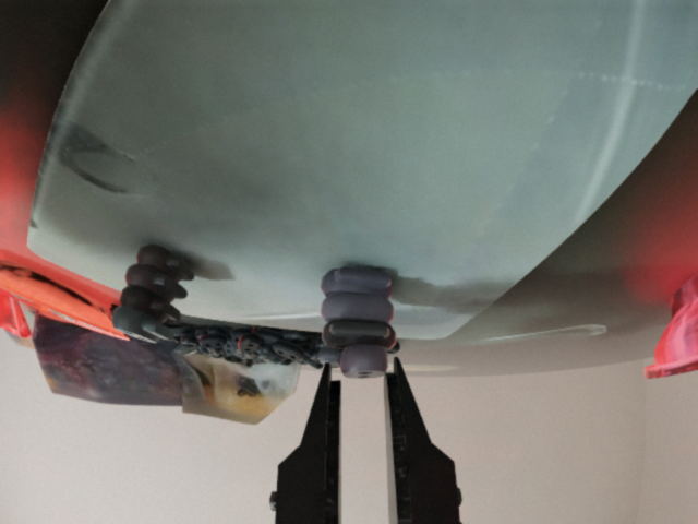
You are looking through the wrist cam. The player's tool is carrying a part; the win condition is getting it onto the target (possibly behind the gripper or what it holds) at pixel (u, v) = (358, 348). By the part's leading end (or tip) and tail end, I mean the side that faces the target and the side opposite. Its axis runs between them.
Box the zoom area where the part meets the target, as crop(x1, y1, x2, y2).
crop(280, 280, 410, 410)
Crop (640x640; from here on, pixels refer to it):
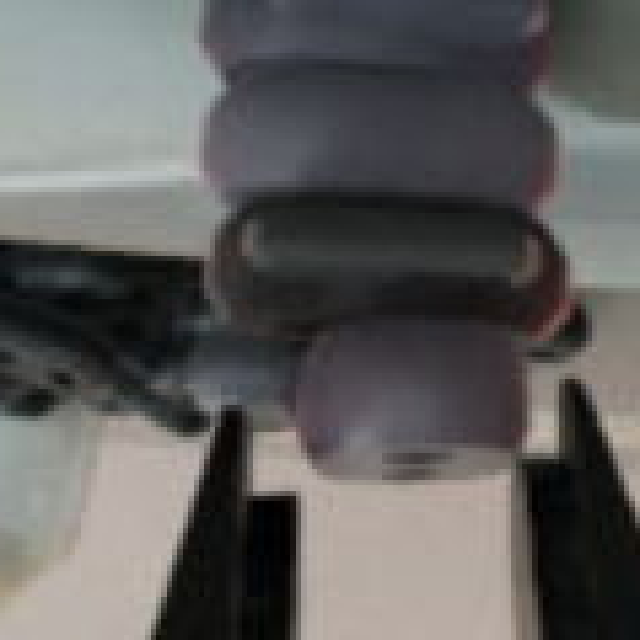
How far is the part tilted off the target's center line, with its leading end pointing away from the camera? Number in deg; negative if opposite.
+2
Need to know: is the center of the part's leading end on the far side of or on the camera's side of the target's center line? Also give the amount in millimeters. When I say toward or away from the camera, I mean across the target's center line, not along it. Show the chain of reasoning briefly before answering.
Leading end at [411, 350], target at [385, 334]
Gap along the axis ≈ 0.9 mm
Pushed straight on, it lands at [412, 336]
Its miss has a component of 0.2 px towards the camera
Scale that way ≈ 2.59 px/mm
Offset = 0.2 / 2.59 = 0.1 mm
=> camera's side, 0.1 mm
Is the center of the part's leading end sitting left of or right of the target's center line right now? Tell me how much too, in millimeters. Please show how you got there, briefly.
Leading end at [411, 350], target at [385, 334]
Gap along the axis ≈ 0.9 mm
Pushed straight on, it lands at [412, 336]
Its miss has a component of 27.0 px right
Scale that way ≈ 16.54 px/mm
Offset = 27.0 / 16.54 = 1.6 mm
=> right, 1.6 mm
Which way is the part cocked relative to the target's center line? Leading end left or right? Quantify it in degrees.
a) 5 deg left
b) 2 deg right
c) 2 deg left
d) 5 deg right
a
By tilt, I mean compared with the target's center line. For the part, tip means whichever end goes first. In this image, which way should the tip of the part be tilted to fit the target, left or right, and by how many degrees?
Right, 5 degrees
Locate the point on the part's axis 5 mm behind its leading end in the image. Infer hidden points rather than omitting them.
[413, 431]
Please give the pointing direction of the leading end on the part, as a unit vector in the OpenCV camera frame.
[-0.01, -0.89, 0.46]
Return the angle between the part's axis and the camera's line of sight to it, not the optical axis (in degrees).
79 deg
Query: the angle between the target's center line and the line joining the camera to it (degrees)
81 deg
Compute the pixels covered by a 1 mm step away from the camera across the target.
2.6
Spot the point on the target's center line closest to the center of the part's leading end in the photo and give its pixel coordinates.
[384, 349]
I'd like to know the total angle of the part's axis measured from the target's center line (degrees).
6 deg
